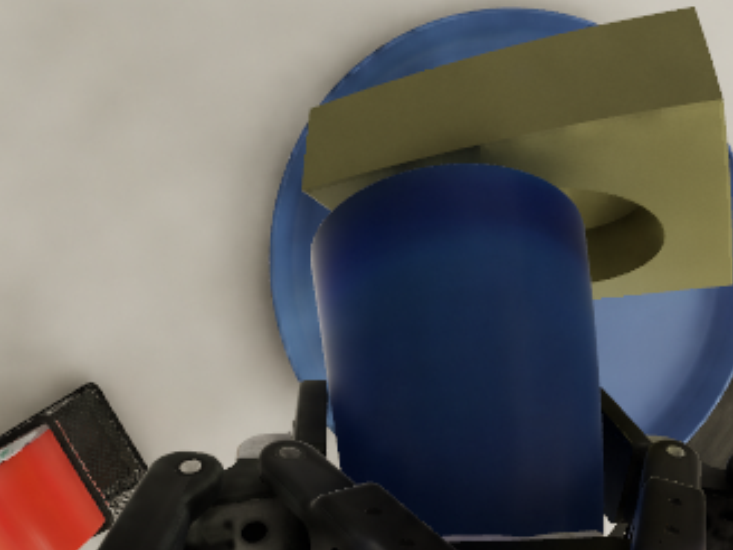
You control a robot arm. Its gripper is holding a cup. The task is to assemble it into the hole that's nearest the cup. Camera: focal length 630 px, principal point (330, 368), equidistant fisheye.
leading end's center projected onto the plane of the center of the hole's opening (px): (449, 203)
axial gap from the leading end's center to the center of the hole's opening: 15.9 mm
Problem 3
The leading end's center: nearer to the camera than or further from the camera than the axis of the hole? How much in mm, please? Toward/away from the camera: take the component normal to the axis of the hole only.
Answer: nearer, 30.4 mm
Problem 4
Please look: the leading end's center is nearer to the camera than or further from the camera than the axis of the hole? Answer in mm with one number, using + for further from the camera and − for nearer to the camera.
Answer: -30.4
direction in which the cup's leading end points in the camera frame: [-0.02, -0.92, 0.40]
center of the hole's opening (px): (549, 245)
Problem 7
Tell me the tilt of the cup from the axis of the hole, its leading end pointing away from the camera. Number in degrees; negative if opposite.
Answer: 10
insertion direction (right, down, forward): [0.07, -0.97, 0.22]
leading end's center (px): (449, 254)
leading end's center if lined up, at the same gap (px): (551, 292)
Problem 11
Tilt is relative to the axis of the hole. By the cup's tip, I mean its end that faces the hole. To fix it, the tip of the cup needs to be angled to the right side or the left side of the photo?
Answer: It needs to be angled to the right side.
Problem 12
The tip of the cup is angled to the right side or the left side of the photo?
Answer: It is angled to the left side.
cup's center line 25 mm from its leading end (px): (459, 336)
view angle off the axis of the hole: 66°
